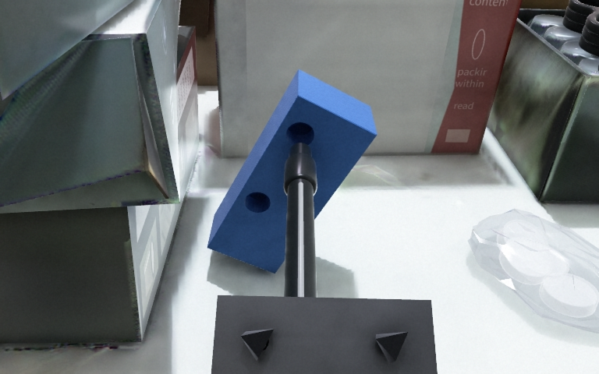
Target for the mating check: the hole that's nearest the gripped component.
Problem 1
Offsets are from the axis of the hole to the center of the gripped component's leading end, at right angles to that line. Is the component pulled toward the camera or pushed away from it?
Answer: pushed
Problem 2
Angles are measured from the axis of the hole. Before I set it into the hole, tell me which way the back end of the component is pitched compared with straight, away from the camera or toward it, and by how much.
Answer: Toward the camera by 2°
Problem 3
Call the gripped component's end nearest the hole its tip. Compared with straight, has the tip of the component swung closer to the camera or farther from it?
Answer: farther
